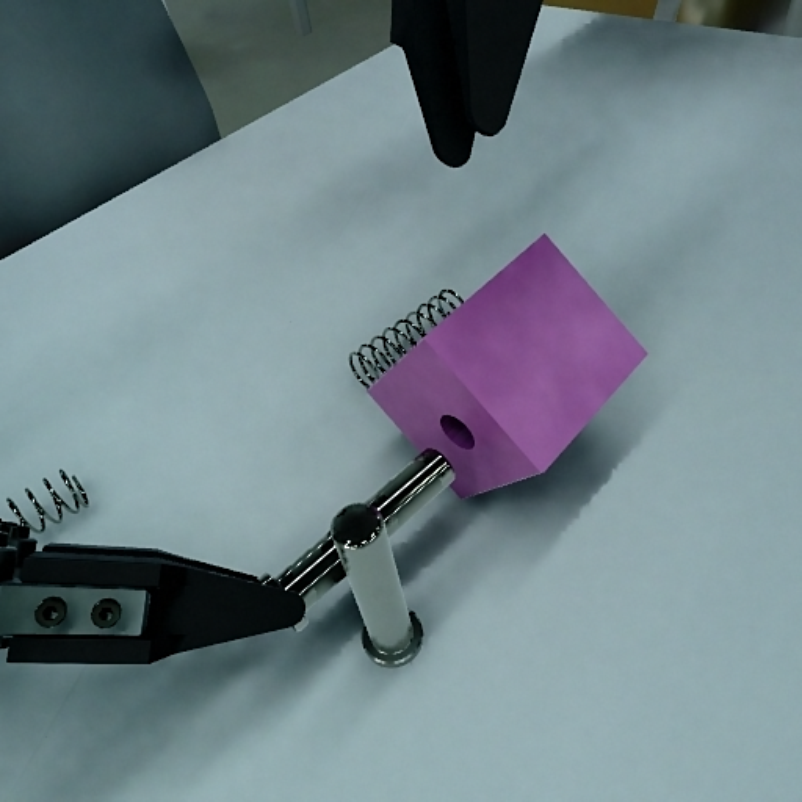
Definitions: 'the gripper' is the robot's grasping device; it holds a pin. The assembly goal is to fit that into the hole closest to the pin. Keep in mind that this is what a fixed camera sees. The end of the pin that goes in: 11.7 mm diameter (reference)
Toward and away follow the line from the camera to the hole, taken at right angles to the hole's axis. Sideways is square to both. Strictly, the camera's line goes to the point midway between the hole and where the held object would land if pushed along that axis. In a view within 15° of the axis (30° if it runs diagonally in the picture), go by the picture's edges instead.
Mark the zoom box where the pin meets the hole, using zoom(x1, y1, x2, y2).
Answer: zoom(340, 380, 520, 560)
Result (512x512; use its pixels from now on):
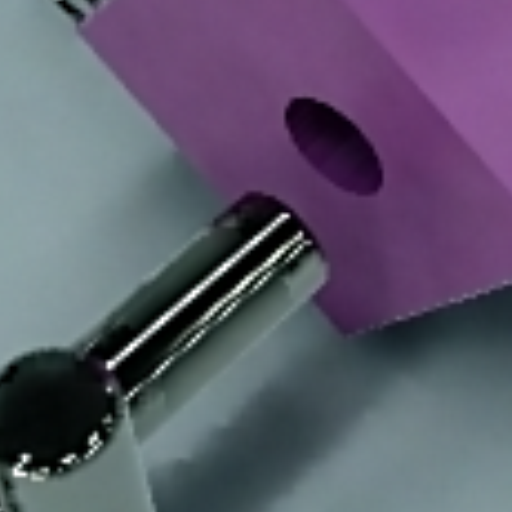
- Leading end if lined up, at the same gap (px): (281, 198)
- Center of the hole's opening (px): (333, 146)
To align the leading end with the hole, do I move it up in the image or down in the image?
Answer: Up
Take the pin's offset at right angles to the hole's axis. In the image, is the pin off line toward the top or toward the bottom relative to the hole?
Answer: Toward the bottom
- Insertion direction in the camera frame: [0.66, -0.60, 0.45]
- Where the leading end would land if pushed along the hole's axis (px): (342, 181)
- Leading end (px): (291, 233)
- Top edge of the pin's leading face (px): (252, 188)
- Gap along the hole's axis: 8 mm
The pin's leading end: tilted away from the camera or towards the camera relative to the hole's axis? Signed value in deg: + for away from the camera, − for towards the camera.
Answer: -5
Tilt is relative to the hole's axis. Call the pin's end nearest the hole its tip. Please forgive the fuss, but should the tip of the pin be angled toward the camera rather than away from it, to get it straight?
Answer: No
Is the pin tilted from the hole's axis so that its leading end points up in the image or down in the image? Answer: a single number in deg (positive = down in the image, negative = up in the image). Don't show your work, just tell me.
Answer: 4
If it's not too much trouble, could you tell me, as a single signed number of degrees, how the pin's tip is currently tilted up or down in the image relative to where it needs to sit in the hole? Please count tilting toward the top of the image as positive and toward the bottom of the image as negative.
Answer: -4°
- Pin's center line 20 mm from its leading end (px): (141, 362)
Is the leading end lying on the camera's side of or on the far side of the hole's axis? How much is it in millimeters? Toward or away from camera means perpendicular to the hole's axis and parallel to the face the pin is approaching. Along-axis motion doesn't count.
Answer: Far side, 4 mm
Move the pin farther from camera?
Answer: No
